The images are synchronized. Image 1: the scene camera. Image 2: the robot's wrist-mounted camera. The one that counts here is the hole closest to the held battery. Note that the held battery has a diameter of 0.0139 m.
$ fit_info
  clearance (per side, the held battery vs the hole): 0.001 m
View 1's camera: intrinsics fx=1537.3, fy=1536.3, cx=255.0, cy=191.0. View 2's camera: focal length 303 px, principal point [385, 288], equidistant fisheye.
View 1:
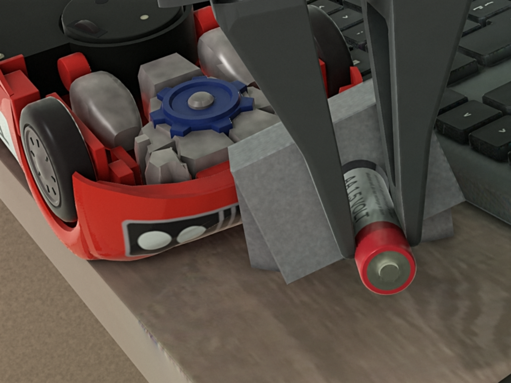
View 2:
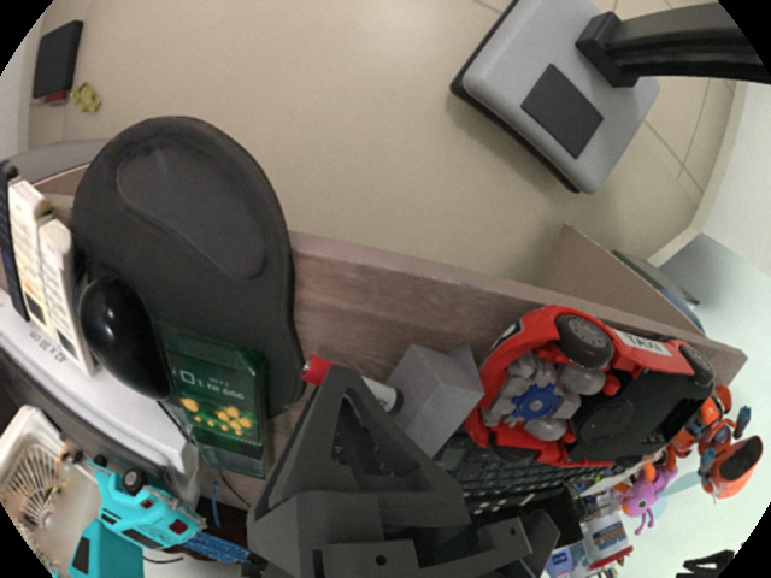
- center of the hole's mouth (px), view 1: [359, 188]
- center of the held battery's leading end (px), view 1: [360, 190]
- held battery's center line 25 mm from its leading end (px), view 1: [374, 229]
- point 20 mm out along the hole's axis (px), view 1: [368, 205]
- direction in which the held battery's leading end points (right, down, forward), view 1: [-0.08, -0.40, 0.91]
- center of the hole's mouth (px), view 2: [394, 401]
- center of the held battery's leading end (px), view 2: [389, 401]
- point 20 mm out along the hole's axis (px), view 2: [363, 395]
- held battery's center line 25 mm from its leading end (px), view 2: [348, 384]
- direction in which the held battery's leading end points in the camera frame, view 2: [0.83, 0.47, 0.30]
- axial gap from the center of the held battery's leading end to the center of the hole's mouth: 0.35 cm
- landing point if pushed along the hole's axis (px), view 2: [394, 402]
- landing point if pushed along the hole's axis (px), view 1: [358, 187]
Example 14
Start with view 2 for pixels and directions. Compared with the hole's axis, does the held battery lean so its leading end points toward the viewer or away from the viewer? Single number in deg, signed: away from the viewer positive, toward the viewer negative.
-7
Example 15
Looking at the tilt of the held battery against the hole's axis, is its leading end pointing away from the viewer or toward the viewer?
toward
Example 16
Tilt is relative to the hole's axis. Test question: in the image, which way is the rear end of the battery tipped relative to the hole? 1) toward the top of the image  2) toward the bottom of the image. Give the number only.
1
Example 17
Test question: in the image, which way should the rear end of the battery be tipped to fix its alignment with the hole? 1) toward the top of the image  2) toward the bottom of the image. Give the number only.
2
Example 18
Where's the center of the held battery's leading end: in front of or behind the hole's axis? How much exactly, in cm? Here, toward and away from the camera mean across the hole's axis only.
0.03 cm in front
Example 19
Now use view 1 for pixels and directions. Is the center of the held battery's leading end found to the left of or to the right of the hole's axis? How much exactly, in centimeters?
0.03 cm left
